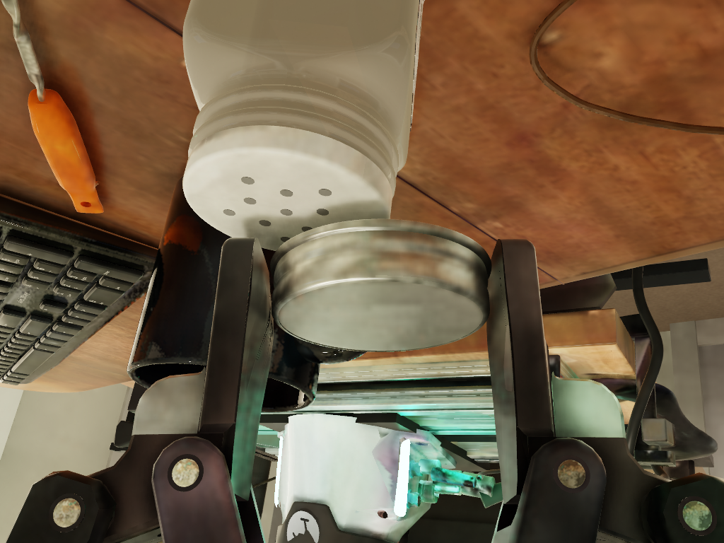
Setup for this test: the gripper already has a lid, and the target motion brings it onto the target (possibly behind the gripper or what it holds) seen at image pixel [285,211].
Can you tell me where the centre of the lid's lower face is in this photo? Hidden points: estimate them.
(380, 269)
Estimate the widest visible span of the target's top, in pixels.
210 px
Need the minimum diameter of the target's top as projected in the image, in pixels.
100 px
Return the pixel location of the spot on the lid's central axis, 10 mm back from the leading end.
(380, 315)
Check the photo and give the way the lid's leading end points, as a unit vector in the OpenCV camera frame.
[0.01, -0.91, 0.40]
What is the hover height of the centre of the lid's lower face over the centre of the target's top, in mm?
3 mm
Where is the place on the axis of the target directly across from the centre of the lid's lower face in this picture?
(283, 225)
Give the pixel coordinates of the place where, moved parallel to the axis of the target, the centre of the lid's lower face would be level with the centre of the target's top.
(381, 255)
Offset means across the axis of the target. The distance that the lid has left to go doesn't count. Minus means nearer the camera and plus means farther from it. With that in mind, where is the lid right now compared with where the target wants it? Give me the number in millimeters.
+13 mm
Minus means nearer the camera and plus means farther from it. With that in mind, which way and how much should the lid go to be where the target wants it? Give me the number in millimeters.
-13 mm
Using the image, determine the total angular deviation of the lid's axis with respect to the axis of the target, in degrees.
6°
